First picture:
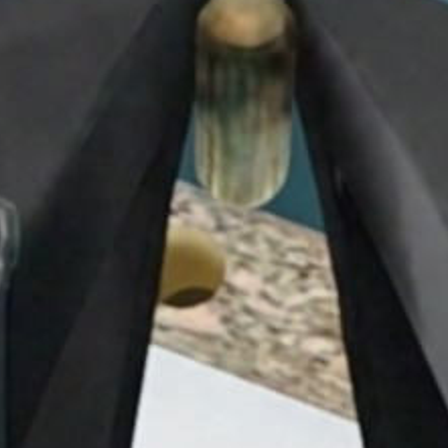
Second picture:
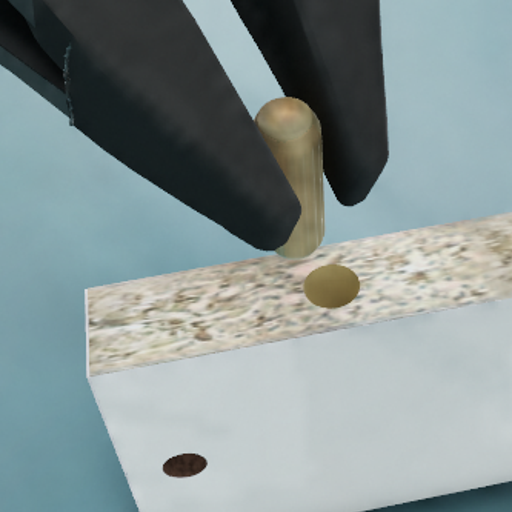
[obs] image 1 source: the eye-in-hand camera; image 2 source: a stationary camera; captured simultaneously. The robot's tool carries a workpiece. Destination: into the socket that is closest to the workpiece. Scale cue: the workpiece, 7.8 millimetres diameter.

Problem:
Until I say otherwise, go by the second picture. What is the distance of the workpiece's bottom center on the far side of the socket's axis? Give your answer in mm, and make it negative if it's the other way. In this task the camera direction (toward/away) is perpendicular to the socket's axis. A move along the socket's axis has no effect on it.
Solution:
-5.0
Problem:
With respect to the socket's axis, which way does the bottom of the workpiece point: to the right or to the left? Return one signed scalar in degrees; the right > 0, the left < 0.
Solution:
-1
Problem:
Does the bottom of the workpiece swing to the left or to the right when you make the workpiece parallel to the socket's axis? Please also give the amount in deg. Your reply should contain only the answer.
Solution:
Right, 1 deg
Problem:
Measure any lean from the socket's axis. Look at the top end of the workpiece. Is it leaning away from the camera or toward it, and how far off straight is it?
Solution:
Toward the camera, 10 degrees
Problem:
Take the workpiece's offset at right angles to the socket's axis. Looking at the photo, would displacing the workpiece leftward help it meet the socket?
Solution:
No
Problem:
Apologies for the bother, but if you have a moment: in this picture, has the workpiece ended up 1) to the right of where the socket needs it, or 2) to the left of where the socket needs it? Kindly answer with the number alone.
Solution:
2
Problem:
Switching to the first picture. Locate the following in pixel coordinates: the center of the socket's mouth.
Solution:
(182, 267)
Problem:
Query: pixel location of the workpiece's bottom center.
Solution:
(241, 178)
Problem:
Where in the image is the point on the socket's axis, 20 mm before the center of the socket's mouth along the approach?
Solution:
(164, 188)
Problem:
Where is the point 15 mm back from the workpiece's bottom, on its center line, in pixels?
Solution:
(244, 82)
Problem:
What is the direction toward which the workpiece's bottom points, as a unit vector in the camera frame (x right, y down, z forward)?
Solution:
[-0.01, 0.60, 0.80]
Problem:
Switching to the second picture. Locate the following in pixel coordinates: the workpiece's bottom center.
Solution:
(295, 240)
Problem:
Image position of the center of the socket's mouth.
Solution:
(331, 286)
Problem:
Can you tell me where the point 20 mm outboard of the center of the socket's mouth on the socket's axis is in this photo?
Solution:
(325, 188)
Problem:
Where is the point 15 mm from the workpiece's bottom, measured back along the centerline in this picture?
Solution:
(289, 171)
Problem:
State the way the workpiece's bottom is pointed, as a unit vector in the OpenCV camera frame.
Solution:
[0.03, 0.59, 0.81]
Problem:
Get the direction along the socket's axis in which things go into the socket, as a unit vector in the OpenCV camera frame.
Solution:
[0.05, 0.71, 0.70]
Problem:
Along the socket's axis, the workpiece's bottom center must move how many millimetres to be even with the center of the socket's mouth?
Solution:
16.1 mm
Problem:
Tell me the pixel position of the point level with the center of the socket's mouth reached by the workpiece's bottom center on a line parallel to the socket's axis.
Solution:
(302, 317)
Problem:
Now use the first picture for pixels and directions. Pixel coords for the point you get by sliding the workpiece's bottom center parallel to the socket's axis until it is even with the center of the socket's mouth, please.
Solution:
(250, 242)
